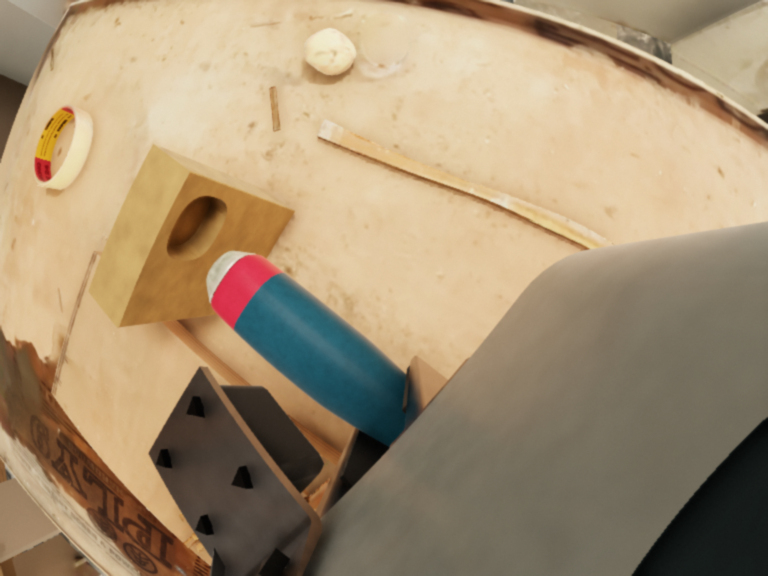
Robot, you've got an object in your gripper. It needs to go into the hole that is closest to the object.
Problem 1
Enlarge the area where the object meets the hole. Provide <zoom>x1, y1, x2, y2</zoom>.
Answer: <zoom>80, 140, 410, 470</zoom>
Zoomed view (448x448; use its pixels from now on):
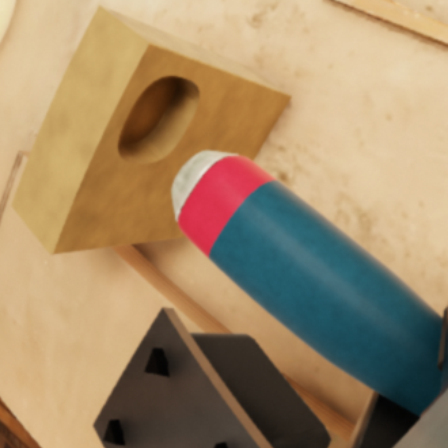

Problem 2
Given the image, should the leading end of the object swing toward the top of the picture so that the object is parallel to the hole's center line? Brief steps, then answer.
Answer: Leading end at (189, 171)
50 mm back along its center line: (306, 272)
If it were straight, that would be at (306, 265)
The difference has a component of 5.5 px toward the bottom of the picture
At about 3.34 px/mm, that's 5.5 / 3.34 = 1.6 mm
Its rear end leans asin(1.6 / 50) = 2° that way, so its leading end points toward the top of the picture
Answer: no

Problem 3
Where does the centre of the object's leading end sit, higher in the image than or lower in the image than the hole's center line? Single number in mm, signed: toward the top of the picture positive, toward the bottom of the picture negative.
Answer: -6.3

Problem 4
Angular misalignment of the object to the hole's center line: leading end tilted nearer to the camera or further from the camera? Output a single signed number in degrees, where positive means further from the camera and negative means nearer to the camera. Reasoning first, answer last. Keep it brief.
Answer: If it were straight, the object would be seen about 59° from end-on
It's seen about 68° from end-on
Its rear end leans 68 - 59 = 9° further from the camera, so its leading end points nearer to the camera
Answer: -9
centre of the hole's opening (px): (160, 121)
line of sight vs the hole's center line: 54°
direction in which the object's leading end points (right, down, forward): [-0.78, -0.62, 0.02]
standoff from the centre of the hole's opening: 23.4 mm
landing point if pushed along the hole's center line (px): (145, 133)
